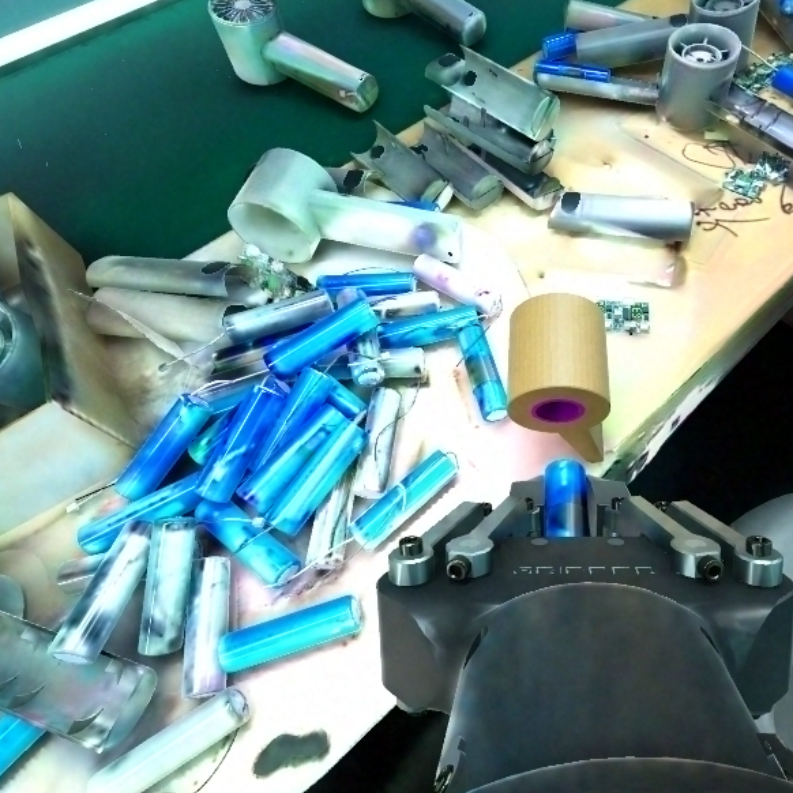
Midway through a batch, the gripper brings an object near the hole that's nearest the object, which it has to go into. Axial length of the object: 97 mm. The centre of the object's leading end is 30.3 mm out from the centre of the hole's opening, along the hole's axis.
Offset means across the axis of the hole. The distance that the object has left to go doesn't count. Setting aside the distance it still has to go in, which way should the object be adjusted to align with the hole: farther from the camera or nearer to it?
Farther
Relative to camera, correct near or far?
Far
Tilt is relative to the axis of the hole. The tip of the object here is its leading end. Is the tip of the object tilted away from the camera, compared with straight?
Yes
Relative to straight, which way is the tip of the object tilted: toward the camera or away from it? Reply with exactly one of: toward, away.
away
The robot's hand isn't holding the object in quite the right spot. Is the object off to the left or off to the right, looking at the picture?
It's off to the right.
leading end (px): (564, 470)
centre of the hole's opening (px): (558, 412)
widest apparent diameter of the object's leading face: 41 px
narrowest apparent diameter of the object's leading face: 24 px
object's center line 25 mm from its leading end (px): (566, 521)
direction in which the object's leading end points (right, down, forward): [0.02, -0.75, 0.66]
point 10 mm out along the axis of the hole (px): (558, 431)
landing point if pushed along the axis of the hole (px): (563, 408)
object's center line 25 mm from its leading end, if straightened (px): (566, 527)
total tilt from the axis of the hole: 15°
